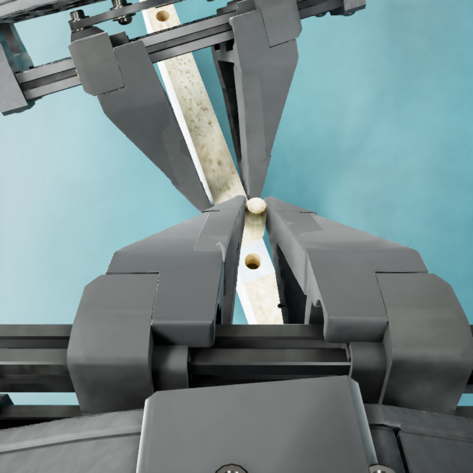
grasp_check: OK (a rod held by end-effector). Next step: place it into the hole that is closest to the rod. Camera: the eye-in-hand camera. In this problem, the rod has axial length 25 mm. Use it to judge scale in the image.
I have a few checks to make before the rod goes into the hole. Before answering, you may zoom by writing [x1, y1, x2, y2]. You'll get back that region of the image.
[200, 180, 300, 280]
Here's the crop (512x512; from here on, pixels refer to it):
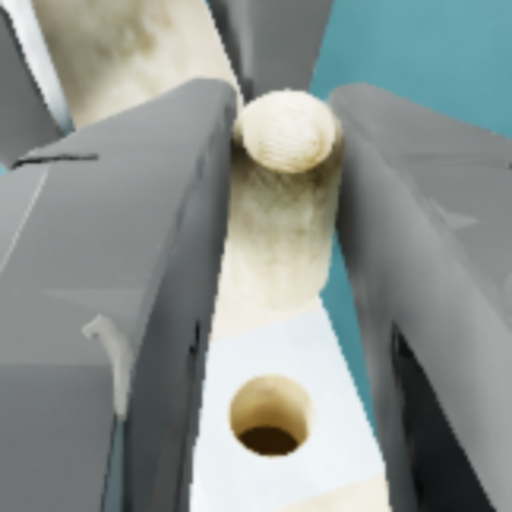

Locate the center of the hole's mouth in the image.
(271, 415)

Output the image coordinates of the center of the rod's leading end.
(277, 273)

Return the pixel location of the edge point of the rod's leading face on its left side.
(227, 268)

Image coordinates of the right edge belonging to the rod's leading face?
(327, 277)

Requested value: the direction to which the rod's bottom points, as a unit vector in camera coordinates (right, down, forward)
[0.00, 0.39, 0.92]

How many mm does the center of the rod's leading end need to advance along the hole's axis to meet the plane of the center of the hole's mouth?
32.4 mm

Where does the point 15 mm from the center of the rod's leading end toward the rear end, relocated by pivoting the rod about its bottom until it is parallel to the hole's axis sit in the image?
(283, 204)

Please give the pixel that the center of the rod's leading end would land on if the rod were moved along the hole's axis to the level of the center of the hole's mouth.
(266, 390)

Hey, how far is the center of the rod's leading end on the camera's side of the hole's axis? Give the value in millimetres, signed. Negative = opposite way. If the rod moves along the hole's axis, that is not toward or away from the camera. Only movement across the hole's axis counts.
-2.3

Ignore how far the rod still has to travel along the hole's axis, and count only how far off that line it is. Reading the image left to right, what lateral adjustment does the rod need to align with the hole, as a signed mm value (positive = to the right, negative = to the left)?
+0.7 mm

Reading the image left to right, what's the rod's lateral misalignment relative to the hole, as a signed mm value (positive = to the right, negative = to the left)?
-0.7 mm

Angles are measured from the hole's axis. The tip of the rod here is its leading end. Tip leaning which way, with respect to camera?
Toward the camera.

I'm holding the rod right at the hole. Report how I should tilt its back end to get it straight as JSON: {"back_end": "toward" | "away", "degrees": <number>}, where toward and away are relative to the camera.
{"back_end": "toward", "degrees": 4}
